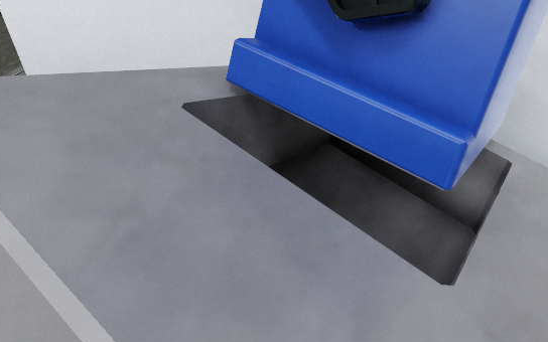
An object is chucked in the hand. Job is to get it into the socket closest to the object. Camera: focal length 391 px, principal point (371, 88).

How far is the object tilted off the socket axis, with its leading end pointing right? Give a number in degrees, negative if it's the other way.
3.2
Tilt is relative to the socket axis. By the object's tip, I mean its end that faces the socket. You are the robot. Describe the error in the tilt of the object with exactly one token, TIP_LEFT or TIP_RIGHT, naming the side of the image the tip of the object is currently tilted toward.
TIP_RIGHT
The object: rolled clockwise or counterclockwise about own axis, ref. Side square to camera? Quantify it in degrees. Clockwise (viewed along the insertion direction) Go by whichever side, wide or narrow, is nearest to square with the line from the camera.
19.7° clockwise
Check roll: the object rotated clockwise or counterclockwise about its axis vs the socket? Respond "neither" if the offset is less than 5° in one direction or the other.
neither
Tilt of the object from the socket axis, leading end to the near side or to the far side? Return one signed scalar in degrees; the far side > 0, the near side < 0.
-1.4
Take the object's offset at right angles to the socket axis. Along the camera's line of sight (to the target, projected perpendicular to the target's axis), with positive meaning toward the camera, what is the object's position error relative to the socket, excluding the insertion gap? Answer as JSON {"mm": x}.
{"mm": -12.1}
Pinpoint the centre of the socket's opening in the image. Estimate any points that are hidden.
(379, 139)
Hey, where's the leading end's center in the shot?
(384, 109)
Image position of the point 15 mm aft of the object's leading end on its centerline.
(405, 46)
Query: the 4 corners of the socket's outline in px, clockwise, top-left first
(176, 104), (351, 79), (513, 162), (451, 291)
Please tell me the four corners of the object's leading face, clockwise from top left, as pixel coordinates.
(220, 81), (355, 68), (500, 128), (448, 197)
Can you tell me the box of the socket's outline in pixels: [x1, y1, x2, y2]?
[176, 79, 513, 291]
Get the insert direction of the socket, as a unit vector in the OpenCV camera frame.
[-0.34, 0.90, 0.26]
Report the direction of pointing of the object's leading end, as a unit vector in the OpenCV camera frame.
[-0.29, 0.93, 0.24]
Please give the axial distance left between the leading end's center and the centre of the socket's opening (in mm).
2.5
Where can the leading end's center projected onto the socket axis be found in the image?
(383, 128)
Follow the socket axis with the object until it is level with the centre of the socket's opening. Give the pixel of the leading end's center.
(381, 118)
